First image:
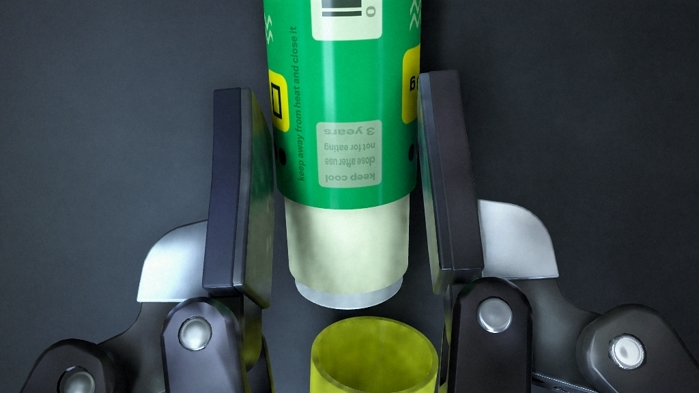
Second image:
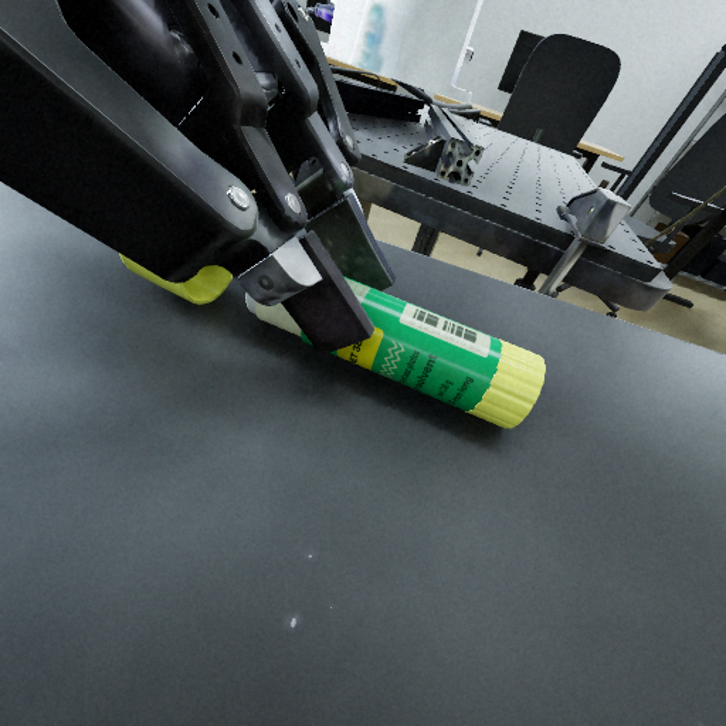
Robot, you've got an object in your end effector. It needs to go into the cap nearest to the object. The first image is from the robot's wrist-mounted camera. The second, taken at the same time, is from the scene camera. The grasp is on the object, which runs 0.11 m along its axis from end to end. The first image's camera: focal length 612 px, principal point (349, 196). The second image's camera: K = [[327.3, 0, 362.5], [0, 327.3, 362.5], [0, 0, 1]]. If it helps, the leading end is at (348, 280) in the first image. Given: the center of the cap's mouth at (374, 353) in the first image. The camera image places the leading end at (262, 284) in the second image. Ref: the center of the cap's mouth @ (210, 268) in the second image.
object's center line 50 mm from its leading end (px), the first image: (343, 63)
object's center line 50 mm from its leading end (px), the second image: (376, 331)
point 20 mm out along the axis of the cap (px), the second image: (253, 289)
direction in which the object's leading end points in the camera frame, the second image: [-0.92, -0.39, 0.08]
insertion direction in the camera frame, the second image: [-0.89, -0.44, 0.14]
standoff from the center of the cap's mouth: 18.9 mm
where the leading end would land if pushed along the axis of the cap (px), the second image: (224, 265)
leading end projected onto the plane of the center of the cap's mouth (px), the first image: (344, 346)
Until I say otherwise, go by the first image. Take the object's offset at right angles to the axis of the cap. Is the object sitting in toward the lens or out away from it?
out
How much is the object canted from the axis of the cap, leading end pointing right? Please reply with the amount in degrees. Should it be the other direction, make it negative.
+5
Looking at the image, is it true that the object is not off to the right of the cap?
Yes
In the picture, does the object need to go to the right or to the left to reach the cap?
It needs to go to the right.
